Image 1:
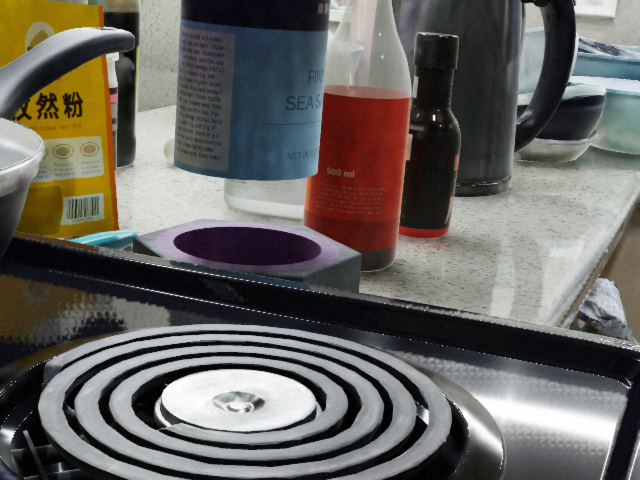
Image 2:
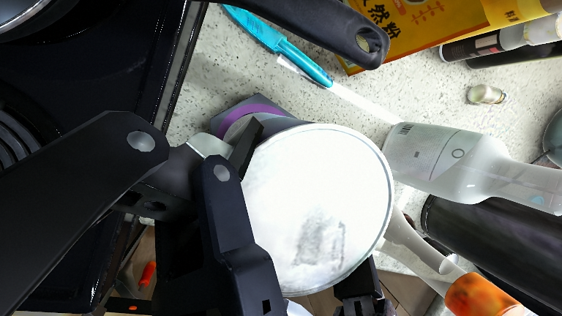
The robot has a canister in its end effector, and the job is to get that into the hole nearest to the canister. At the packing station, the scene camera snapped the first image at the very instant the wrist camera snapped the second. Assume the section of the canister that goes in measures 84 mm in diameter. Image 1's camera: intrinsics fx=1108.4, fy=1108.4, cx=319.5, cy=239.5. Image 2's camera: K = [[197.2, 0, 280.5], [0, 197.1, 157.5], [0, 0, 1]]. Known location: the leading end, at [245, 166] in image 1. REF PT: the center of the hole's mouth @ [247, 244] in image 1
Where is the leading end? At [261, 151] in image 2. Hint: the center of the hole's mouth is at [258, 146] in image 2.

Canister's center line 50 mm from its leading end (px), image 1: [250, 80]
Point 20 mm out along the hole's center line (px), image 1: [249, 212]
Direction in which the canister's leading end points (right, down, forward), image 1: [-0.07, 0.97, 0.24]
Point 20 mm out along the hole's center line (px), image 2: [260, 149]
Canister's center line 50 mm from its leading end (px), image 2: [271, 164]
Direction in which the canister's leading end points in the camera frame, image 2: [-0.26, -0.25, 0.93]
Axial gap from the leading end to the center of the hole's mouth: 48.2 mm
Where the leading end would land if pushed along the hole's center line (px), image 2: [255, 143]
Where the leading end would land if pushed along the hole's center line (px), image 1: [241, 246]
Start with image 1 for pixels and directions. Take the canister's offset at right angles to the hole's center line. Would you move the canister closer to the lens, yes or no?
No
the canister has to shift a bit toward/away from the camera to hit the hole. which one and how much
away, 3.7 mm
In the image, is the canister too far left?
Yes
